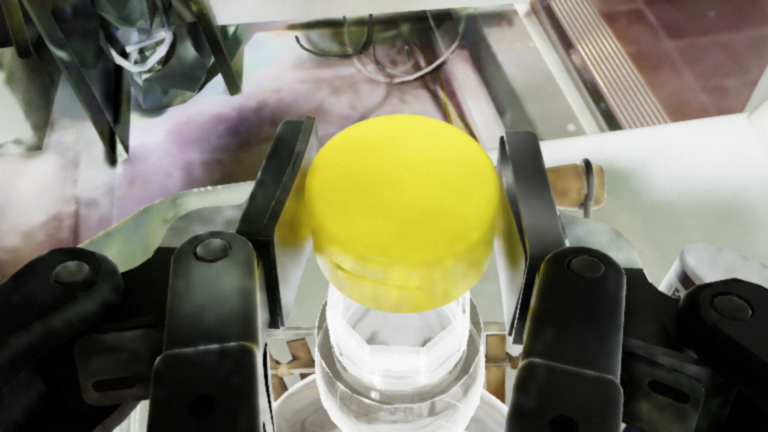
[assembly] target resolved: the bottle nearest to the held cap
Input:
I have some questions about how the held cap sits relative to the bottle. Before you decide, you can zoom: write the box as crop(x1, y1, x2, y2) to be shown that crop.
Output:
crop(260, 50, 550, 340)
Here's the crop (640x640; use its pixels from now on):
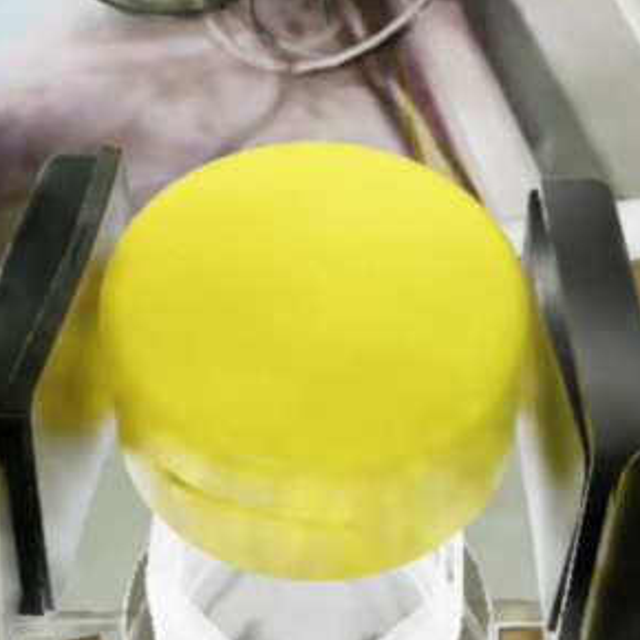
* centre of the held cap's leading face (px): [315, 409]
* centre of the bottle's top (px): [306, 527]
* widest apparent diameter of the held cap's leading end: 397 px
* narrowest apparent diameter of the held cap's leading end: 323 px
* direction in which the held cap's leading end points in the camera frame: [0.03, 0.60, 0.80]
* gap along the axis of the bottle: 7.0 mm
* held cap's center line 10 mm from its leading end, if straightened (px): [316, 336]
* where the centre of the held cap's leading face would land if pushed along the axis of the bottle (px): [314, 455]
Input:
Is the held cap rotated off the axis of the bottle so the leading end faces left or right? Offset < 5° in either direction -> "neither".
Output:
neither
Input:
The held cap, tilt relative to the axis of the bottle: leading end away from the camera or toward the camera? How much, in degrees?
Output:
1° away
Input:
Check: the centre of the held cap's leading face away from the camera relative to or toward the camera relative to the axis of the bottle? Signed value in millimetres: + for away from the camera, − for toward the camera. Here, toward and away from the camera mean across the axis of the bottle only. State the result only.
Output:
7.6
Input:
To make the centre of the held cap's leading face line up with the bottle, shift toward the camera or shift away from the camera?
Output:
toward
